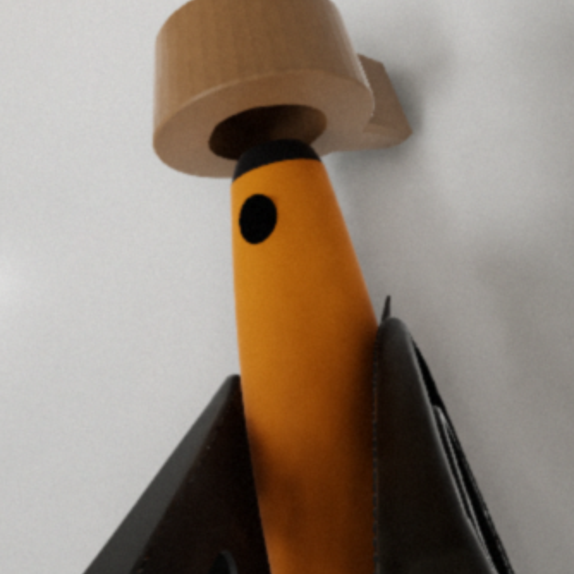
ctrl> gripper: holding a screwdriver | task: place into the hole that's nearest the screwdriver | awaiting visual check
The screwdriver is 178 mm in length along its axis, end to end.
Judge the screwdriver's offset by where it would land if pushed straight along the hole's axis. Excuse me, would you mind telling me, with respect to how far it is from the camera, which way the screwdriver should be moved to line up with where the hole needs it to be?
Nearer the camera
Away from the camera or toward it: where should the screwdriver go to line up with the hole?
Toward it
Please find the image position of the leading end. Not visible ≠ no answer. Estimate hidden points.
(273, 153)
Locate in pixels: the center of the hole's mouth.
(269, 135)
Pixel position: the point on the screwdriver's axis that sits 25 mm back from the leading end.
(296, 271)
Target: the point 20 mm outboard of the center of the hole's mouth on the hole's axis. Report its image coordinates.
(286, 229)
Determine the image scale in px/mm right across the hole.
4.4
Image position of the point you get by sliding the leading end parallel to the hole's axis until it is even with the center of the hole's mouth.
(272, 147)
